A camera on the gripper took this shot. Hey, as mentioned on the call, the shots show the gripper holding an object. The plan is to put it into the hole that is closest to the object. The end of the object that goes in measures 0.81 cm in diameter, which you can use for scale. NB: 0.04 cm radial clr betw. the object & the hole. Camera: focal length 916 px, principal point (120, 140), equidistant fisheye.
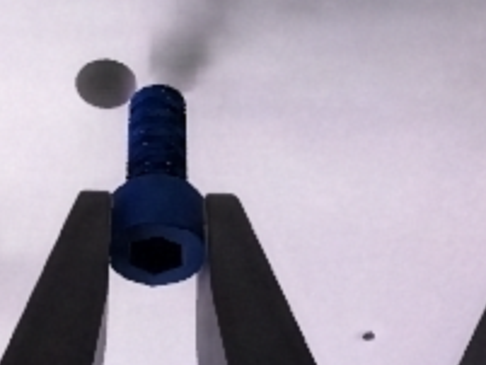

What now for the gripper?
Tilt the object's back end 3° toward the camera, pivoting on its leading end. Shift the object 7.6 mm left and 0.7 mm away from the camera. Then guide it straight in.

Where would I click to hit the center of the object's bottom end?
(157, 103)

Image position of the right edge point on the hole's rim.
(136, 86)

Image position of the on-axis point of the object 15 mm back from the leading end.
(157, 177)

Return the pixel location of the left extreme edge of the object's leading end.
(128, 101)

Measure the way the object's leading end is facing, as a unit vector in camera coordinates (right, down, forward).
[0.03, -0.69, 0.73]

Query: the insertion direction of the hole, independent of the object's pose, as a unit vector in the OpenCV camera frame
[0.04, -0.64, 0.77]

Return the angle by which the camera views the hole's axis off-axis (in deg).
37°

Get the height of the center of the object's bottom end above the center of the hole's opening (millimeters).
4.9 mm

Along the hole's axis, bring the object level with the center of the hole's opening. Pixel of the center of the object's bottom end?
(157, 83)

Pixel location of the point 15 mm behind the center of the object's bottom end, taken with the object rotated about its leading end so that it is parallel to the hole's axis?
(156, 172)
